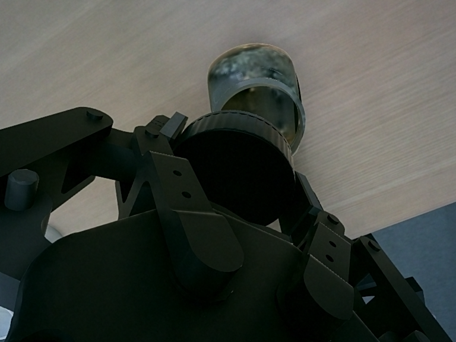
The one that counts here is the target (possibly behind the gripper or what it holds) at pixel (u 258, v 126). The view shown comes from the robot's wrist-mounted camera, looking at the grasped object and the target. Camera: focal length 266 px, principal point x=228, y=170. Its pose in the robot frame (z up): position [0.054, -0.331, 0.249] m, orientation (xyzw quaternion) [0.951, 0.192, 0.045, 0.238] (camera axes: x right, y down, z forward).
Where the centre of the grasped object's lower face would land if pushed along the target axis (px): x=231, y=138
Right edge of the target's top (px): x=305, y=119
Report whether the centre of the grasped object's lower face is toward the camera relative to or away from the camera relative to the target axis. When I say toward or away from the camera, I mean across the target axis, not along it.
Away
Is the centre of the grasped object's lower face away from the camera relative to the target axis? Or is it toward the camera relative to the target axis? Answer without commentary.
Away
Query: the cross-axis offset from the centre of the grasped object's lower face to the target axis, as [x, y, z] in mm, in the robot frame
[12.8, 14.4, 0.0]
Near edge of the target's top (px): x=252, y=78
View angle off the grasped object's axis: 34 deg
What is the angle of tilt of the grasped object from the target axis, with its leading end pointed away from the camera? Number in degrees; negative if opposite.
-6
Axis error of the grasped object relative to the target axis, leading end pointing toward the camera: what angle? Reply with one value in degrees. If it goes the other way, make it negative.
+6
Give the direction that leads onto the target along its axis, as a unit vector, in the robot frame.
[0.00, 0.00, -1.00]
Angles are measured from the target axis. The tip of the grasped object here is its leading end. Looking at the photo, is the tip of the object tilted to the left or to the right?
To the right.
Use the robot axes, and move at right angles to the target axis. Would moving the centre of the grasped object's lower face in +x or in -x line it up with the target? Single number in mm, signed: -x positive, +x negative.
-12.8
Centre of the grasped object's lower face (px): x=232, y=165
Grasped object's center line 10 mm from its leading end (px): x=230, y=176
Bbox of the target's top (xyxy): [211, 77, 305, 168]
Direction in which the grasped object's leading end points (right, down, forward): [0.10, -0.57, 0.82]
